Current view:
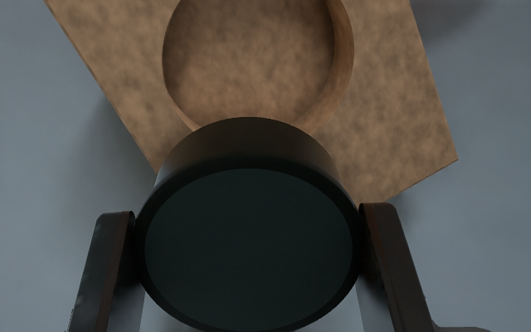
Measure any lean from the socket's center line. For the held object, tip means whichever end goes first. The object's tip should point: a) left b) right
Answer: a
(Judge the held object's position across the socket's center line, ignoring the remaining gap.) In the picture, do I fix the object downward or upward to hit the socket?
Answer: Fix it upward in the picture.
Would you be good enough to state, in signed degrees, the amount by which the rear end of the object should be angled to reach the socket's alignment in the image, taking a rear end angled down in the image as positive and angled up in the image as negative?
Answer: -7.0°
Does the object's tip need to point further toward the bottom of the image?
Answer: Yes
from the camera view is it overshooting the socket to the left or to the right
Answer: to the left
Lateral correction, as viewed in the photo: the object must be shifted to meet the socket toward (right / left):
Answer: Right
